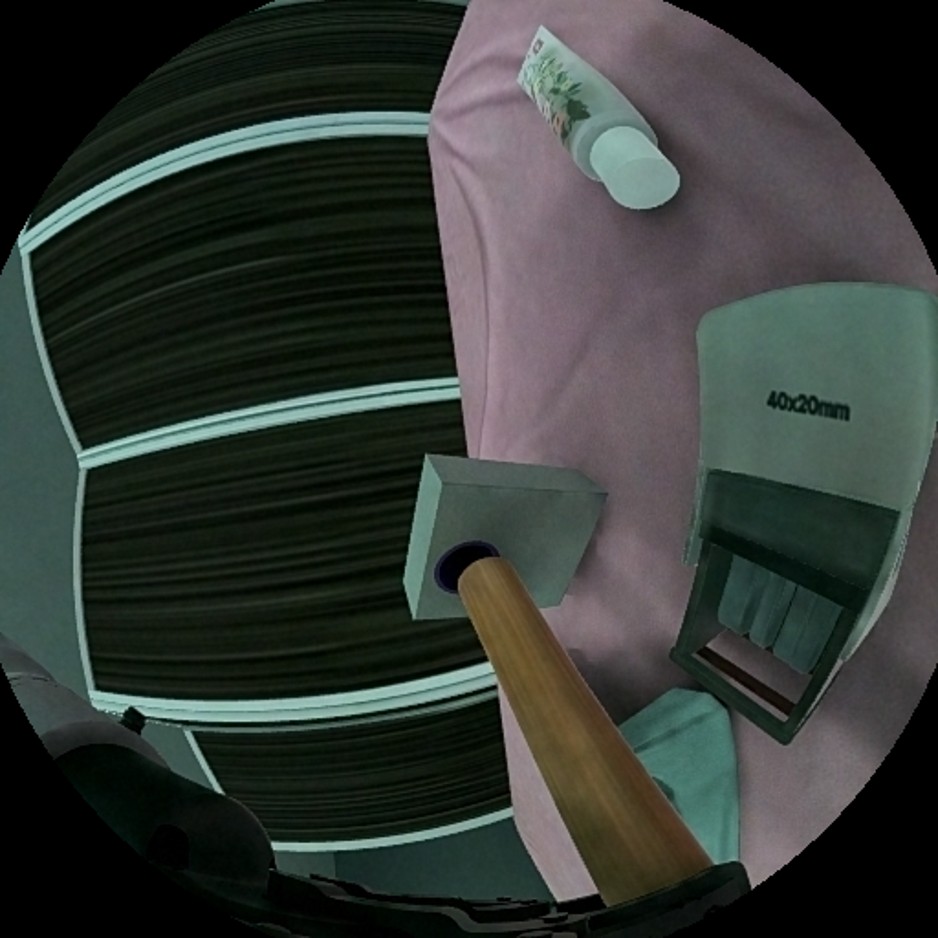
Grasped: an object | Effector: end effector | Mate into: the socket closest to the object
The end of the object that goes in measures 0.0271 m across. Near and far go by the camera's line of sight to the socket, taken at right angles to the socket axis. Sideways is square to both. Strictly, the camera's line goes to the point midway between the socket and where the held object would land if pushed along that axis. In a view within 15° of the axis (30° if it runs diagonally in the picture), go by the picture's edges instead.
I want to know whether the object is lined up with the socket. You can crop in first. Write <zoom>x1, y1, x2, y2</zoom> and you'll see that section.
<zoom>380, 510, 670, 800</zoom>
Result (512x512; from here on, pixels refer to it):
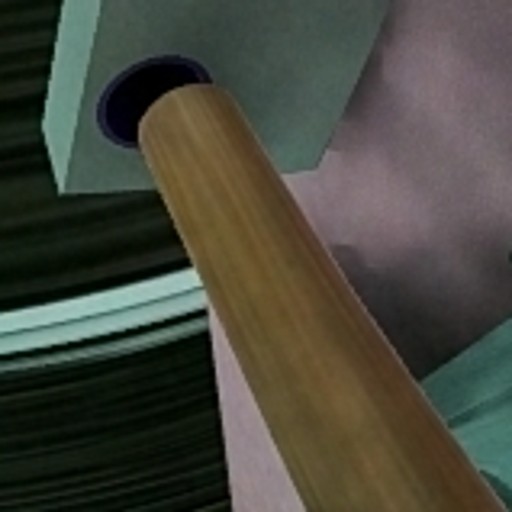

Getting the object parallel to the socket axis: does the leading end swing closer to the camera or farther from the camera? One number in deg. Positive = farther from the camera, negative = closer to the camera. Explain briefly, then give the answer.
Leading end at (186, 121)
50 mm back along its center line: (266, 273)
If it were straight, that would be at (270, 272)
The difference has a component of 1.1 px closer to the camera
At about 2.09 px/mm, that's 1.1 / 2.09 = 0.5 mm
Its tail end leans asin(0.5 / 50) = 1° that way, so its leading end points farther from the camera
Answer: -1

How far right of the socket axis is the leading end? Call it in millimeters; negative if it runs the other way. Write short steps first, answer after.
Leading end at (186, 121), socket at (156, 105)
Gap along the axis ≈ 8.5 mm
Pushed straight in, it lands at (175, 100)
Its miss has a component of 19.2 px right
Scale that way ≈ 3.74 px/mm
Offset = 19.2 / 3.74 = 5.1 mm
Answer: +5.1

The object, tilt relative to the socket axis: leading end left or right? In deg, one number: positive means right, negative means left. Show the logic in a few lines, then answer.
Leading end at (186, 121)
50 mm back along its center line: (266, 273)
If it were straight, that would be at (270, 272)
The difference has a component of 3.3 px left
At about 4.92 px/mm, that's 3.3 / 4.92 = 0.7 mm
Its tail end leans asin(0.7 / 50) = 1° that way, so its leading end points right
Answer: +1

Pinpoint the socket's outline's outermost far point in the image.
(172, 136)

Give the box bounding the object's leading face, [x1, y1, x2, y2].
[136, 80, 234, 158]

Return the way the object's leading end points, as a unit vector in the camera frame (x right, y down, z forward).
[-0.29, -0.40, 0.87]

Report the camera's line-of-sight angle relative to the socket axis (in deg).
45

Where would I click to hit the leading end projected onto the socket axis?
(166, 125)
